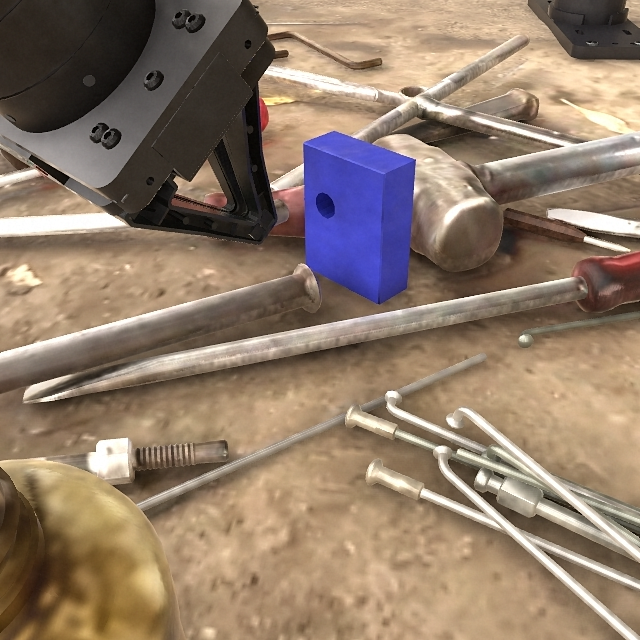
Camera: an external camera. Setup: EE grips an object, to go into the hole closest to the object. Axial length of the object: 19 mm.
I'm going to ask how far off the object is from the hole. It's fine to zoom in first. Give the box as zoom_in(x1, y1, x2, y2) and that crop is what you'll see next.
zoom_in(260, 140, 360, 240)
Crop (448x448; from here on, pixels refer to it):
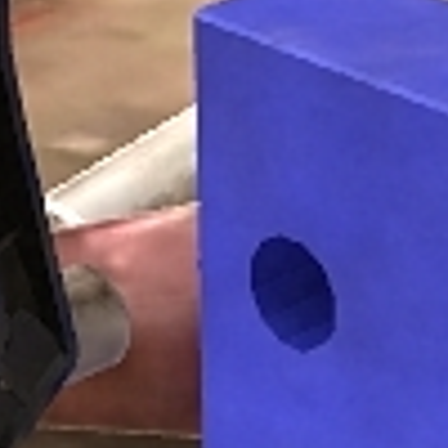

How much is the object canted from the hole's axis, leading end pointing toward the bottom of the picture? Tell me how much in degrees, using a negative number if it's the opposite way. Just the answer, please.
1

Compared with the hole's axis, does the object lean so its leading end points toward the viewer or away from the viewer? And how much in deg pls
0 degrees

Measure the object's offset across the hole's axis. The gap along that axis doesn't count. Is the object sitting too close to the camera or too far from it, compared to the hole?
Too close

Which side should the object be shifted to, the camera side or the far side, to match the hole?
The far side, 3 mm.

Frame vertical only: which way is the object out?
Toward the top

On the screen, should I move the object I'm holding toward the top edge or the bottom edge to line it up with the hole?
bottom
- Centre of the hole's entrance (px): (292, 294)
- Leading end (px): (98, 312)
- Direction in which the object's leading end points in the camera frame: [0.72, -0.40, 0.57]

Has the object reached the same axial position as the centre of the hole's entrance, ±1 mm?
No
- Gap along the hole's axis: 25 mm
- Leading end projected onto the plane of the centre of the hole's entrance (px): (286, 230)
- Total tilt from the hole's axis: 1 degree
